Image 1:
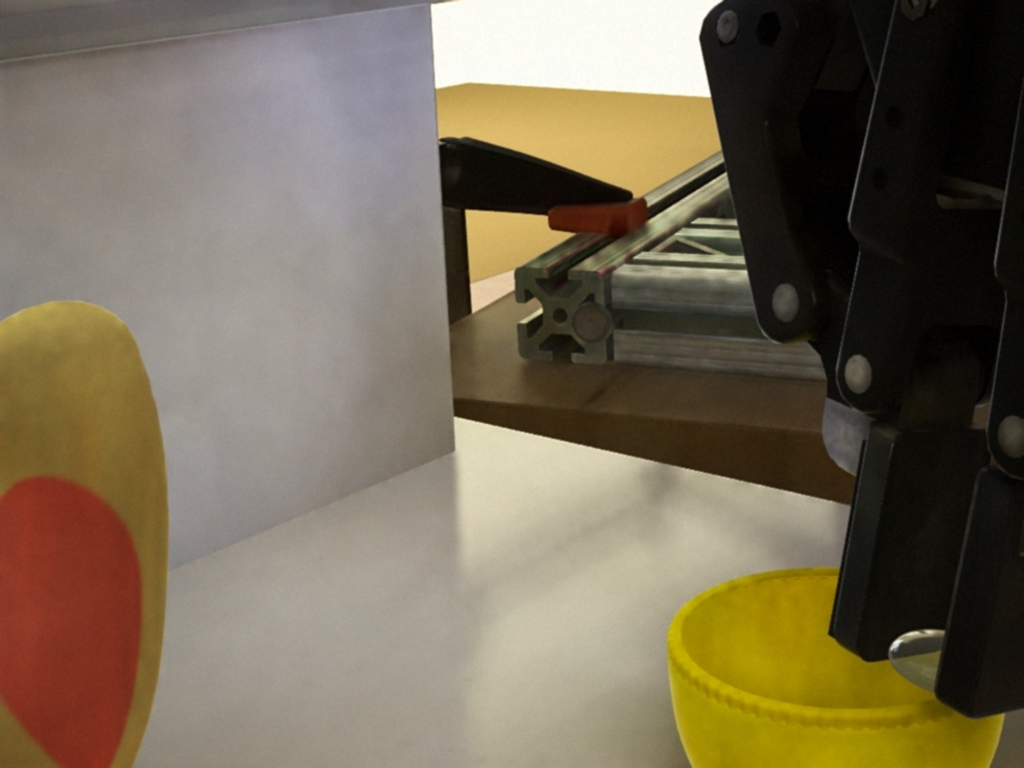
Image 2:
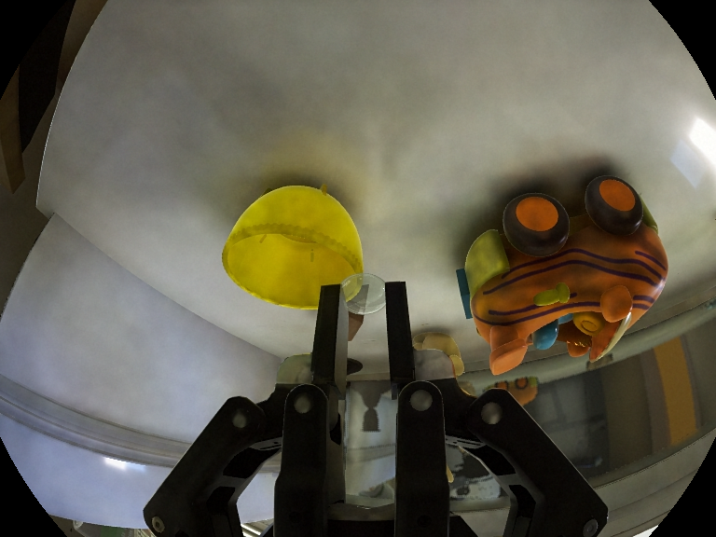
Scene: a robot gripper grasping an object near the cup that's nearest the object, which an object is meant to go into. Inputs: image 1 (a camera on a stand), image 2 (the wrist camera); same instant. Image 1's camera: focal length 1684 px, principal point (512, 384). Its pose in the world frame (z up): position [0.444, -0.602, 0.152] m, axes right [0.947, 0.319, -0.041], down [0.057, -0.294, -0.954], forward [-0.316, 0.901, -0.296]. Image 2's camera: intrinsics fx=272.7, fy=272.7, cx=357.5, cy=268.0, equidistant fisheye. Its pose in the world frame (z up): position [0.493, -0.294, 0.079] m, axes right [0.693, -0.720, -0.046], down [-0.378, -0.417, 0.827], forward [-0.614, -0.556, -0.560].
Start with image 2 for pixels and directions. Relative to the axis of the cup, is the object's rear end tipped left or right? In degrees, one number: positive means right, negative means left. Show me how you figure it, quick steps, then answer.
Leading end at (363, 290)
10 mm back along its center line: (363, 309)
If it were straight, that would be at (362, 313)
The difference has a component of 0.8 px left
At about 2.75 px/mm, that's 0.8 / 2.75 = 0.3 mm
Its rear end leans asin(0.3 / 10) = 2° that way, so its leading end points right
=> -2

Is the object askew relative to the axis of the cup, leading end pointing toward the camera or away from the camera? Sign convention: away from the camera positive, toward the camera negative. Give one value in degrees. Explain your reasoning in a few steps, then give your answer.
Leading end at (363, 290)
10 mm back along its center line: (363, 309)
If it were straight, that would be at (362, 313)
The difference has a component of 3.4 px toward the camera
At about 1.24 px/mm, that's 3.4 / 1.24 = 2.7 mm
Its rear end leans asin(2.7 / 10) = 16° that way, so its leading end points away from the camera
=> 16

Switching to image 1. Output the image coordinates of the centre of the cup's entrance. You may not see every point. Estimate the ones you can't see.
(835, 633)

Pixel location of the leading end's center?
(948, 683)

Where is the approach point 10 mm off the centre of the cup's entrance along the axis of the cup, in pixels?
(836, 579)

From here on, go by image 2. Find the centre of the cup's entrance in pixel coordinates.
(290, 278)

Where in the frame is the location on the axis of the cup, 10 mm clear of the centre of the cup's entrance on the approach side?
(285, 300)

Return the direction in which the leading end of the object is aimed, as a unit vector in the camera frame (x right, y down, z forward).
[0.03, -0.64, 0.77]

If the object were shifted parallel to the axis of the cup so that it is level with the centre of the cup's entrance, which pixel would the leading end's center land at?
(364, 281)

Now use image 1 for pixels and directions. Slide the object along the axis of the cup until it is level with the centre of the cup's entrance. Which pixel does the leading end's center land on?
(947, 704)

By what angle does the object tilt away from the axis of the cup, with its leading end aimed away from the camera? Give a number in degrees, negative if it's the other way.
-9

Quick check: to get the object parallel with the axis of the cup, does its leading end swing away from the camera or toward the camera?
Away
